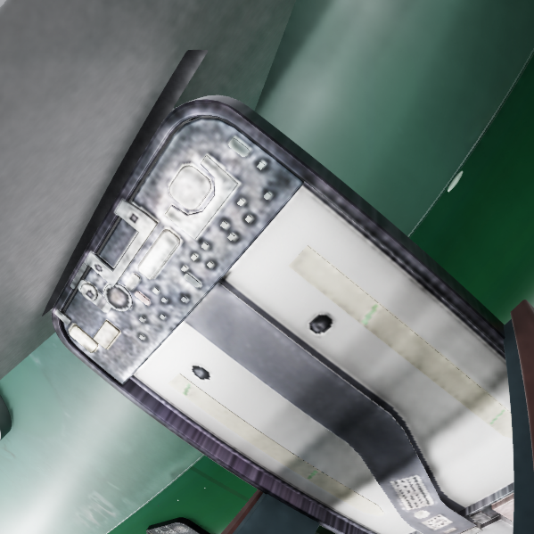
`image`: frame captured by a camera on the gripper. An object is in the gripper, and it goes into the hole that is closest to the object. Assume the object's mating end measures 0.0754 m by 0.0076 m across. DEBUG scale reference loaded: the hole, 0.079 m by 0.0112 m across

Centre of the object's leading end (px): (104, 223)
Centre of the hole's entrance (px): (107, 205)
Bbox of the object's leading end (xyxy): [46, 93, 191, 317]
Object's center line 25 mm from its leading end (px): (196, 300)
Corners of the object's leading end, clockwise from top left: (175, 98), (191, 93), (63, 302), (46, 317)
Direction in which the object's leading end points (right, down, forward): [-0.78, -0.62, 0.08]
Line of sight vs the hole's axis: 75.0°
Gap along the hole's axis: 3.1 mm
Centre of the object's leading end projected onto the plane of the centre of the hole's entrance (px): (94, 214)
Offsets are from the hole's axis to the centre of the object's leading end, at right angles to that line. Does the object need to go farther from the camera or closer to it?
Farther from the camera, by 3.4 mm.
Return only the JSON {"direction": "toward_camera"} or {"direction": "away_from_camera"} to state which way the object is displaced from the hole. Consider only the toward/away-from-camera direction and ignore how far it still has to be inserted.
{"direction": "toward_camera"}
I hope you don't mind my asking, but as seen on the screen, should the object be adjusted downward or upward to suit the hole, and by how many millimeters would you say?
Upward, 3.5 mm
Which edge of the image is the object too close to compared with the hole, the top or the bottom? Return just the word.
bottom
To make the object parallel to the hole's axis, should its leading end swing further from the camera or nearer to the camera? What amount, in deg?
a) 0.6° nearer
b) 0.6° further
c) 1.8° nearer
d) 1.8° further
d
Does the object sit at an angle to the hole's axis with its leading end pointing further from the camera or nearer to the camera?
Nearer
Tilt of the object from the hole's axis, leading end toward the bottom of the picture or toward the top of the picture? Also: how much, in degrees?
Up, 0.3°
